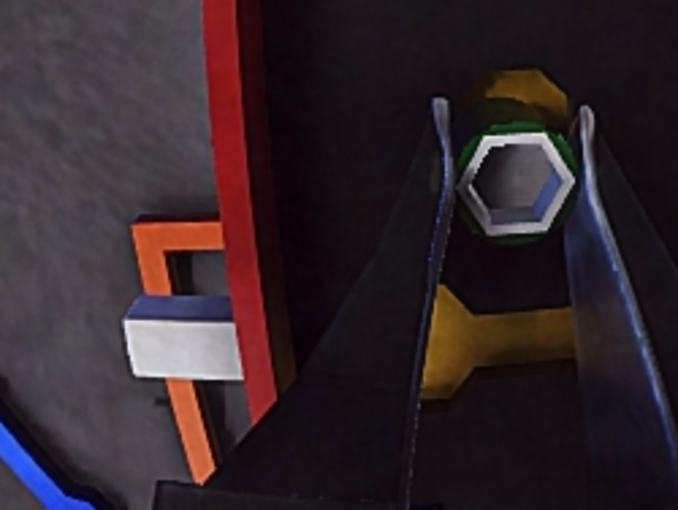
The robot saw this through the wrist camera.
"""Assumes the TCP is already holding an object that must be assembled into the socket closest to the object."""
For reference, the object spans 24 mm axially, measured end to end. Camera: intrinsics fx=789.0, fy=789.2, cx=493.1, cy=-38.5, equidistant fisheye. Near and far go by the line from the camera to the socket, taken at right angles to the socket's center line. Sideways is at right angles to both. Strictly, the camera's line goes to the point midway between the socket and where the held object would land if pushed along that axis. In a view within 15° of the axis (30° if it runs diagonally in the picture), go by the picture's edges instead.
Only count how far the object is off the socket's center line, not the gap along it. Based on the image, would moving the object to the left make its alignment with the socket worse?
Yes

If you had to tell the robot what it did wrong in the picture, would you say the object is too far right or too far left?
I'd say it's too far left.

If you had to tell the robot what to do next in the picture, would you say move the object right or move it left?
I'd say move it right.

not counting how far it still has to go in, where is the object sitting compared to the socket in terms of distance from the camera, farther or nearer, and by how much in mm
farther, 2.0 mm

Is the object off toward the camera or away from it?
away

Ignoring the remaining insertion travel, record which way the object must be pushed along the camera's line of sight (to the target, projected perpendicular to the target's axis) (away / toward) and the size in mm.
Toward, 2.0 mm
